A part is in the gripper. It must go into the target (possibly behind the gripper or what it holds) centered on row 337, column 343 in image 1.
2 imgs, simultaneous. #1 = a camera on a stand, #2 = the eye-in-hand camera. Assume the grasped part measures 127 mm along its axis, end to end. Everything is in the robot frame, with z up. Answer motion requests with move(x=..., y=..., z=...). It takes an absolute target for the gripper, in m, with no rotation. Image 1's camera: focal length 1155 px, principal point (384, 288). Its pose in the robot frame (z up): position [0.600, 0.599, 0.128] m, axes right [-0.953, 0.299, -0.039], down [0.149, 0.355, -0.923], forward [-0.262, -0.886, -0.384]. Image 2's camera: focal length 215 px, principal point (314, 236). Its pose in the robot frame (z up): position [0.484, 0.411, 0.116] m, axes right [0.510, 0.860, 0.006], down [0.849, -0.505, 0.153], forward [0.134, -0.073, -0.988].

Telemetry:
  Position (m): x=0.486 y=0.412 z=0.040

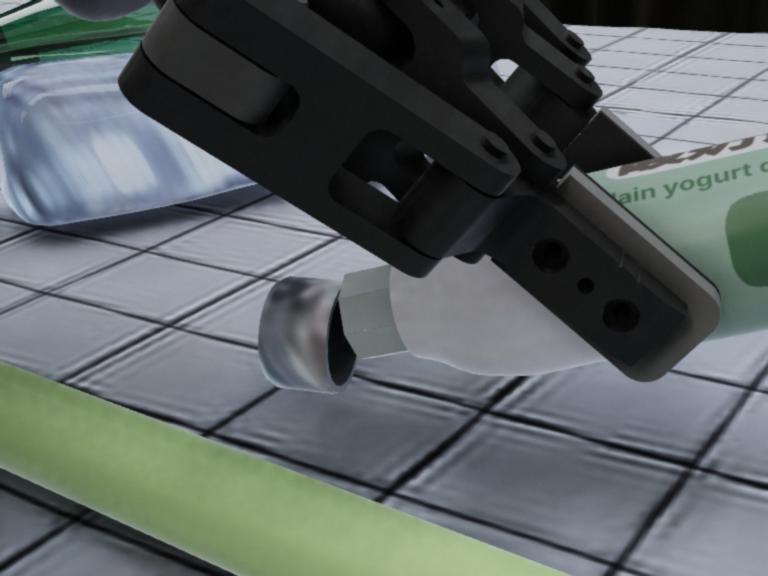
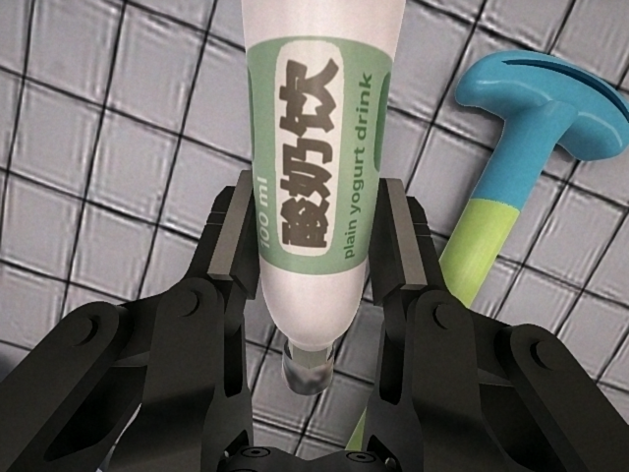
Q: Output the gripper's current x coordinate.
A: 0.486 m

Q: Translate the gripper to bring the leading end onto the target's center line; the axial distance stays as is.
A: move(x=0.486, y=0.412, z=0.034)
